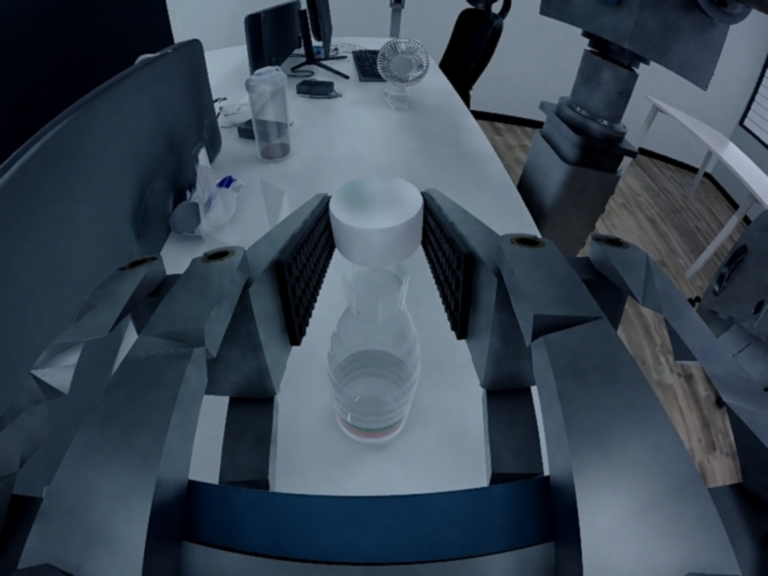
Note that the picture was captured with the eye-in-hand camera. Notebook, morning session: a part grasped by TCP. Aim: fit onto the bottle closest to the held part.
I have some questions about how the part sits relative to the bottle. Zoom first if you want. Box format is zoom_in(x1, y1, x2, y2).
zoom_in(300, 170, 480, 350)
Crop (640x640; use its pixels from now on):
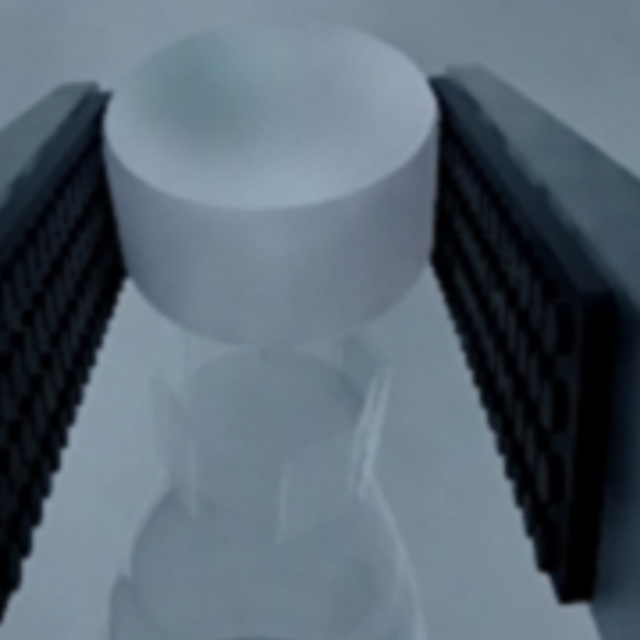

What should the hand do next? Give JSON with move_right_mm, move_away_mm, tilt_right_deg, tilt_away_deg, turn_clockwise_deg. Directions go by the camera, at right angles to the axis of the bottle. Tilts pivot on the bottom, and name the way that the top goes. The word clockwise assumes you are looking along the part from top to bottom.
{"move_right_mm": 0.0, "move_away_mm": -4.0, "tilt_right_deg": 5, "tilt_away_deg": -2, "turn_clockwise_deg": 0}

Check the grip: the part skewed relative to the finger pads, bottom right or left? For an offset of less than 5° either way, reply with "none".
none

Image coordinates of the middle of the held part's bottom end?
(277, 244)

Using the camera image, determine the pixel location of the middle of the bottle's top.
(270, 369)

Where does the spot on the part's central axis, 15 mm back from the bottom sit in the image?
(271, 132)

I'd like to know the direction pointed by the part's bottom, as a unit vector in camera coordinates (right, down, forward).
[0.03, 0.64, 0.76]

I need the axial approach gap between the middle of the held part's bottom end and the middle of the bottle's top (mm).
16.1 mm

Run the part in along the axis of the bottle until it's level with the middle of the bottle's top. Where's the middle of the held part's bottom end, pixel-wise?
(272, 344)

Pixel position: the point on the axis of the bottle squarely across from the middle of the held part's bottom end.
(275, 270)
